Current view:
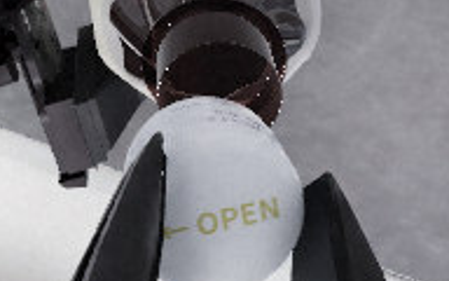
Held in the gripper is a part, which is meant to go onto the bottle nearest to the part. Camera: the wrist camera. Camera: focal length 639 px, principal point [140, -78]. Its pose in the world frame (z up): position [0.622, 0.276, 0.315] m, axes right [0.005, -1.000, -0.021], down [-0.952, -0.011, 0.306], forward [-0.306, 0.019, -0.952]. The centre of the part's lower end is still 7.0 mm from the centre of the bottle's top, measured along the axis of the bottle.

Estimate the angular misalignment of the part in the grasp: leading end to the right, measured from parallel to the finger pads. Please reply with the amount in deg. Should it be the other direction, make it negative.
-1
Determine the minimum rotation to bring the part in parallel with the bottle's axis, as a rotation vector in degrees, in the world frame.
[-6, -11, 0]
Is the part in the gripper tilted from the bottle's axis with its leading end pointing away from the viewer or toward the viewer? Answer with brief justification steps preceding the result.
If it were straight, the part would be seen about 39° from end-on
It's seen about 30° from end-on
Its tail end leans 39 - 30 = 9° toward the viewer, so its leading end points away from the viewer
Answer: Away
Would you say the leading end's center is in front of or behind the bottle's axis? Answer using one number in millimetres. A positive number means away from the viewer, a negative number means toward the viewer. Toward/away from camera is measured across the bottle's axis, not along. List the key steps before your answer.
Leading end at [202, 171], bottle at [219, 98]
Gap along the axis ≈ 7.0 mm
Pushed straight on, it lands at [199, 148]
Its miss has a component of 46.9 px away from the viewer
Scale that way ≈ 4.35 px/mm
Offset = 46.9 / 4.35 = 10.8 mm
Answer: 10.8
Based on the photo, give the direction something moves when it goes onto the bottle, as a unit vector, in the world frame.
[0.00, 0.00, -1.00]
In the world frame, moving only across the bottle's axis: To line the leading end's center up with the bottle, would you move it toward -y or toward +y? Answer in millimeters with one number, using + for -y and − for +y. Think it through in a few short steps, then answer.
Move to the right ≈ 5.1 mm, along [0.15, -0.99, 0.00]
Move away from the viewer ≈ -10.8 mm, along [-0.99, -0.15, 0.00]
y: 5.1 × -0.99 + -10.8 × -0.15 = -3.4 mm
Answer: 3.4
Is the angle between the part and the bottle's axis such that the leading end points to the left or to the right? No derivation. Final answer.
Left
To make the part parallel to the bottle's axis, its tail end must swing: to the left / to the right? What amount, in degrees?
8° left
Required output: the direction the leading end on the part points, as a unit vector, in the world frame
[-0.18, 0.11, -0.98]
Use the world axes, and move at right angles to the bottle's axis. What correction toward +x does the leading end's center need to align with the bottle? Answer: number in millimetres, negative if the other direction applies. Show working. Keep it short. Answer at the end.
Move to the right ≈ 5.1 mm, along [0.15, -0.99, 0.00]
Move away from the viewer ≈ -10.8 mm, along [-0.99, -0.15, 0.00]
x: 5.1 × 0.15 + -10.8 × -0.99 = 11.5 mm
Answer: 11.5
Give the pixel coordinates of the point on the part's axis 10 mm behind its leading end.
[213, 201]
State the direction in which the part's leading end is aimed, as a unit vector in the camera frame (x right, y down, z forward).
[-0.09, -0.12, 0.99]
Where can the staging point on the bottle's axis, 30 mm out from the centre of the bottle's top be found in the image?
[238, 212]
